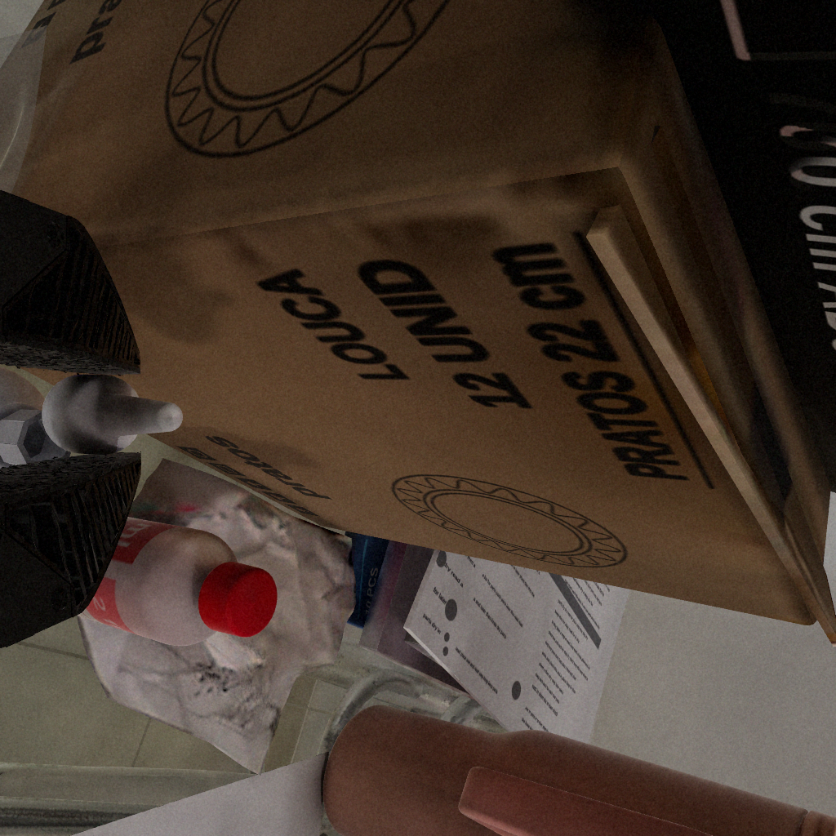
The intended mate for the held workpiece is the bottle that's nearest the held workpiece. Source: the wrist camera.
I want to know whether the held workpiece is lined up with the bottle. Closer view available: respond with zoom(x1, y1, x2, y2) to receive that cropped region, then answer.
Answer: zoom(0, 270, 260, 530)
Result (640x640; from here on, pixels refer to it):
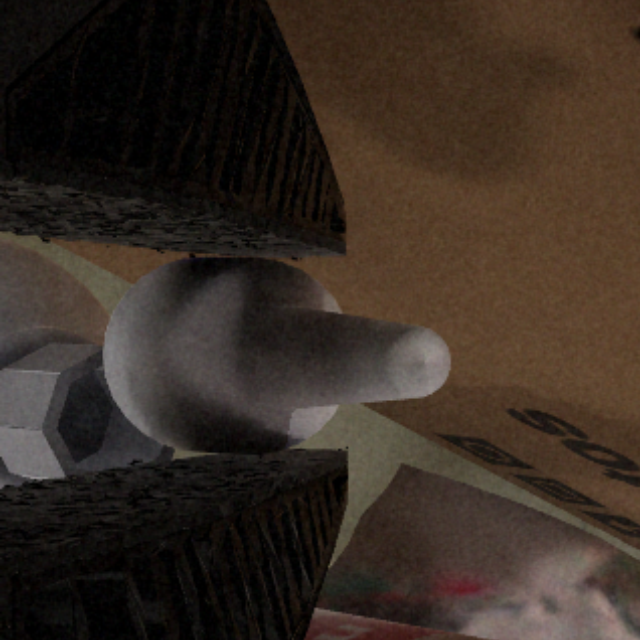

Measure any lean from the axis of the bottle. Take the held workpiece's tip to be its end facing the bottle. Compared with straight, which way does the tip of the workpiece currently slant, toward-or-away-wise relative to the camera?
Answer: Away from the camera

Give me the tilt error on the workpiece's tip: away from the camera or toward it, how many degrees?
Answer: Away from the camera, 6°
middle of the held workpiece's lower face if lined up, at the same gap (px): x=147, y=423

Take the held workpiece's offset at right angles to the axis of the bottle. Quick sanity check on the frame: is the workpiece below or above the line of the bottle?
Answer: Above
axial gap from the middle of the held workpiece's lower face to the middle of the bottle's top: 5.7 mm

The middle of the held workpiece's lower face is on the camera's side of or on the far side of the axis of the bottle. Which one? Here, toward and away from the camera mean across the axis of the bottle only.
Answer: far side

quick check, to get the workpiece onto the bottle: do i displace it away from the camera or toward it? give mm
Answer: toward the camera, 4.7 mm
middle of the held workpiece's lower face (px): x=198, y=354
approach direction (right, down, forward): [-0.82, -0.03, 0.58]
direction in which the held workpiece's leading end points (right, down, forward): [-0.75, -0.02, 0.66]
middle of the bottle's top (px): x=116, y=420
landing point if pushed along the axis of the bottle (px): x=166, y=352
